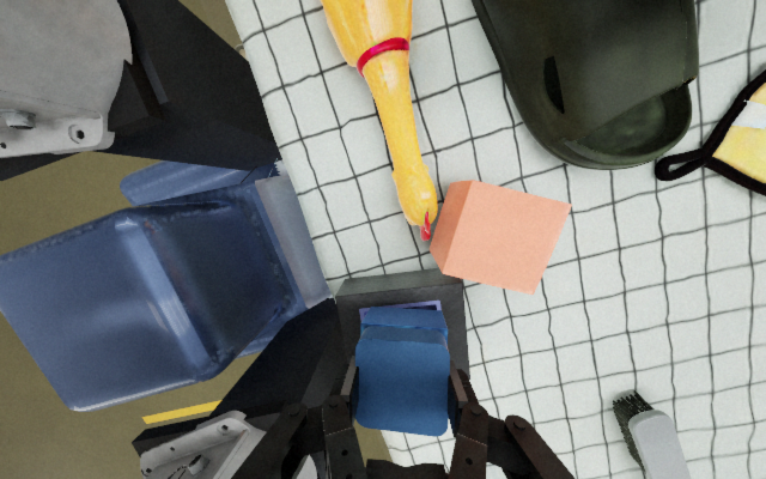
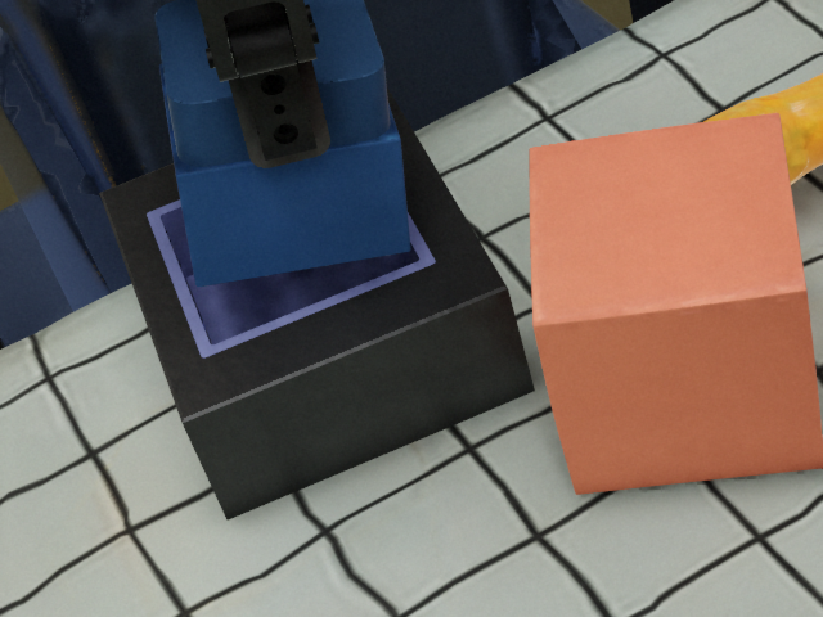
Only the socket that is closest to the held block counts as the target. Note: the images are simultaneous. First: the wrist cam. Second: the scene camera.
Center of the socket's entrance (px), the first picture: (404,340)
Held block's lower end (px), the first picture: (404,343)
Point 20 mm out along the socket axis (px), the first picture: (404,355)
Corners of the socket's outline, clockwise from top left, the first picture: (363,312), (436,304), (443,368), (374,374)
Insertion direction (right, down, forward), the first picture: [0.05, -0.20, 0.98]
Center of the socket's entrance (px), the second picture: (285,237)
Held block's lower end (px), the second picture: (290,209)
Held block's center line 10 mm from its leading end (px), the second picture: (286,181)
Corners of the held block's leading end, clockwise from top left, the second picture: (178,170), (375,138), (411,251), (196,288)
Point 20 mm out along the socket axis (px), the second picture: (266,187)
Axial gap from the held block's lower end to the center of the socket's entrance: 9.6 mm
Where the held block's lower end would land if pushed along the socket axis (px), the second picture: (298,233)
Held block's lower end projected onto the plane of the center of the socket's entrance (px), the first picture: (404,336)
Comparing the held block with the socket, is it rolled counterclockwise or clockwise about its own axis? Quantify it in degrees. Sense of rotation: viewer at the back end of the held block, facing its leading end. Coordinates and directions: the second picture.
Clockwise, 8°
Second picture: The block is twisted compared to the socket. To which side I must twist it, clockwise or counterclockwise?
Counterclockwise
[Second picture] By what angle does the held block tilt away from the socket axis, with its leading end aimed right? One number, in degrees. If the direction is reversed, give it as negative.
-10
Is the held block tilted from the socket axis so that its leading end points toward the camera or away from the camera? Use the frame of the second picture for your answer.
Toward
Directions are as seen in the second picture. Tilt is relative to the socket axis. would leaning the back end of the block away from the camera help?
no
